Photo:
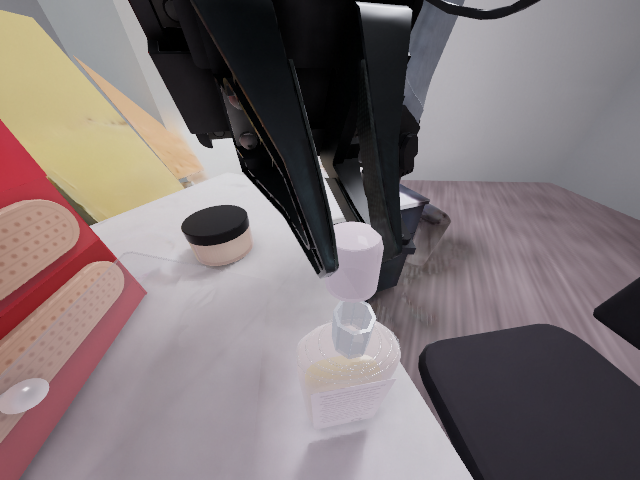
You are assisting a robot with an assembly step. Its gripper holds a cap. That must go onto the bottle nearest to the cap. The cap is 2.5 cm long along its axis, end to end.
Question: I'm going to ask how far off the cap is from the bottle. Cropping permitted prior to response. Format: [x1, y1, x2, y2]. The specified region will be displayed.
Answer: [250, 180, 420, 350]
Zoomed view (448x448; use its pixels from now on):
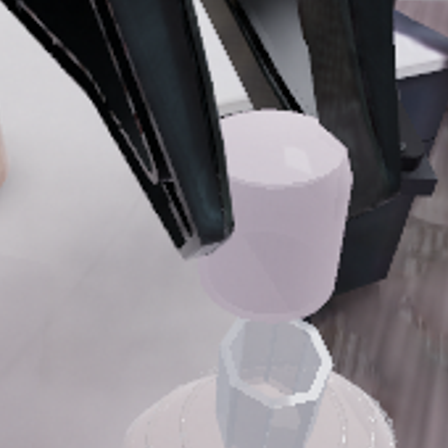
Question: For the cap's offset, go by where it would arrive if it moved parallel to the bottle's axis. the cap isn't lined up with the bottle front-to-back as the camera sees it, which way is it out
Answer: back, away from the camera
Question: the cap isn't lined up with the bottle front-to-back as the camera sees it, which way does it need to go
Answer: forward, toward the camera
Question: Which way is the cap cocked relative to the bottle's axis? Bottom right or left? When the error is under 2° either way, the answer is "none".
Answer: Right
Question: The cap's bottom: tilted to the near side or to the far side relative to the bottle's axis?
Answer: Near side
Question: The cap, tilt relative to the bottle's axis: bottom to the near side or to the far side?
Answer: Near side
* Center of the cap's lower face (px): x=265, y=269
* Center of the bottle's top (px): x=275, y=354
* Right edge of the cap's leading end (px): x=335, y=279
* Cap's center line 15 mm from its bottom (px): x=269, y=191
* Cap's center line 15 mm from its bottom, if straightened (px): x=275, y=197
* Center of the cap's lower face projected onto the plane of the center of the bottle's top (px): x=261, y=298
